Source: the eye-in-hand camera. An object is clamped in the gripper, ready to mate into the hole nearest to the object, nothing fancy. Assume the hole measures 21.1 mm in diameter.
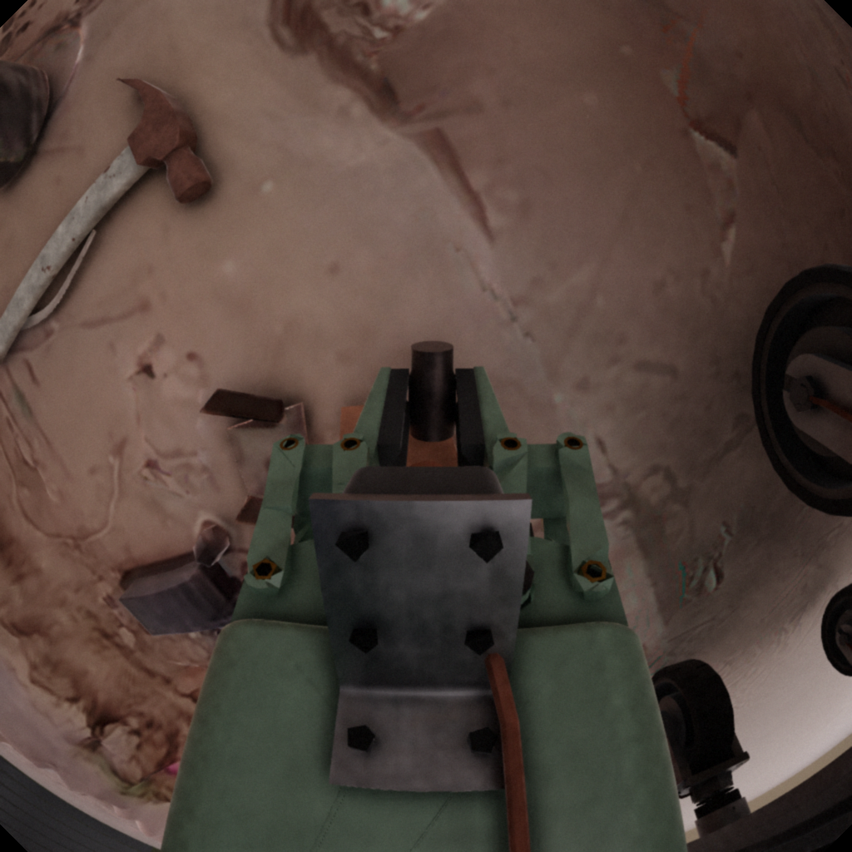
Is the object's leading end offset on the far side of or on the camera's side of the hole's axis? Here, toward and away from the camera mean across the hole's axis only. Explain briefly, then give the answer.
Leading end at [432, 430], hole at [426, 476]
Gap along the axis ≈ 25.9 mm
Pushed straight in, it lands at [431, 473]
Its miss has a component of 2.7 px away from the camera
Scale that way ≈ 1.47 px/mm
Offset = 2.7 / 1.47 = 1.8 mm
Answer: Far side

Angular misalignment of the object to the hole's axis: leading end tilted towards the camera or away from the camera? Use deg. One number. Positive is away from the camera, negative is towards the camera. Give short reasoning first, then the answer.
If it were straight, the object would be seen about 52° from end-on
It's seen about 62° from end-on
Its tail end leans 62 - 52 = 10° away from the camera, so its leading end points towards the camera
Answer: -10

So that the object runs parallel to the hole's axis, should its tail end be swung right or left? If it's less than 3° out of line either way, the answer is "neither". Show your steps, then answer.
Leading end at [432, 430]
30 mm back along its center line: [432, 365]
If it were straight, that would be at [433, 370]
The difference has a component of 1.4 px left
At about 2.51 px/mm, that's 1.4 / 2.51 = 0.6 mm
Its tail end leans asin(0.6 / 30) = 1° that way, so its leading end points right
Answer: neither
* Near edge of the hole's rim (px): [426, 492]
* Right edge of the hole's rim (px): [449, 476]
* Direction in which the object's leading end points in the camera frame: [0.01, 0.89, 0.45]
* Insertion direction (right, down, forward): [-0.01, 0.79, 0.61]
